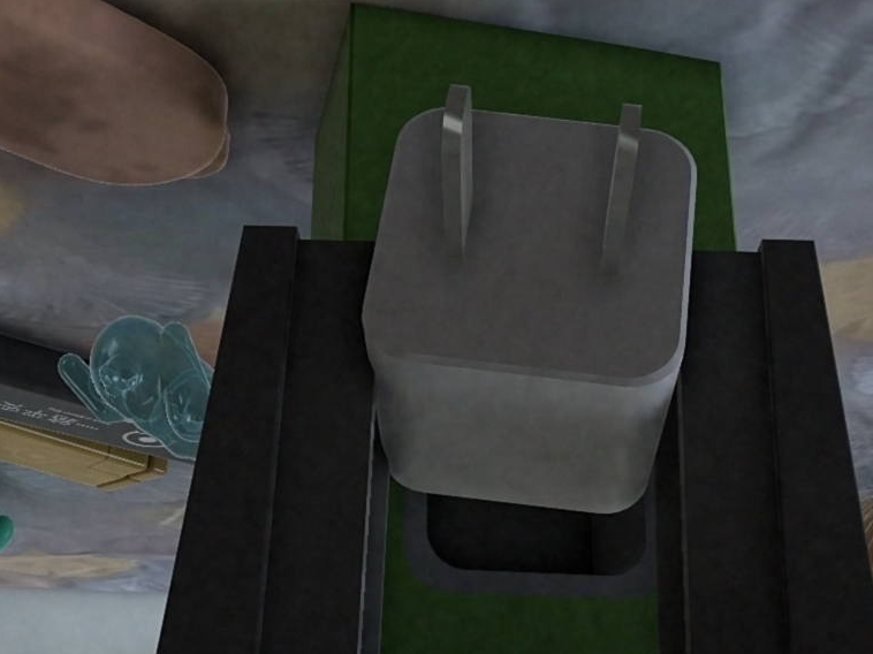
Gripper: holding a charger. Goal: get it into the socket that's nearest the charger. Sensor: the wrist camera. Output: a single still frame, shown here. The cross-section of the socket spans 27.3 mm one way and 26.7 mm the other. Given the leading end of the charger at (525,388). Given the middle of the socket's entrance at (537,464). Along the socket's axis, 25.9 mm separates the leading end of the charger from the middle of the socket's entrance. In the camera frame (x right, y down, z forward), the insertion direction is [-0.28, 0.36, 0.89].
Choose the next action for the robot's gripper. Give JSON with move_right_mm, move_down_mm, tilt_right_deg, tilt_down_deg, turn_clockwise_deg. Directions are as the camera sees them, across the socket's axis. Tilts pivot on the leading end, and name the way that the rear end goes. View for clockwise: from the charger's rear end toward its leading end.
{"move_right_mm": 8.8, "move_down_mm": -0.5, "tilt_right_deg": 14, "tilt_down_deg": 6, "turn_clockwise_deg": -9}
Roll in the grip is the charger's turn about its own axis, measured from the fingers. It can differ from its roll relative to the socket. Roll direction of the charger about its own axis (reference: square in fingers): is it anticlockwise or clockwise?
Clockwise
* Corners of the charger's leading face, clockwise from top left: (417,266), (663,295), (644,521), (376,489)
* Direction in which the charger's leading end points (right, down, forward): [-0.03, 0.48, 0.88]
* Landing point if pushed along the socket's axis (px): (466,461)
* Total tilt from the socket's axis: 15°
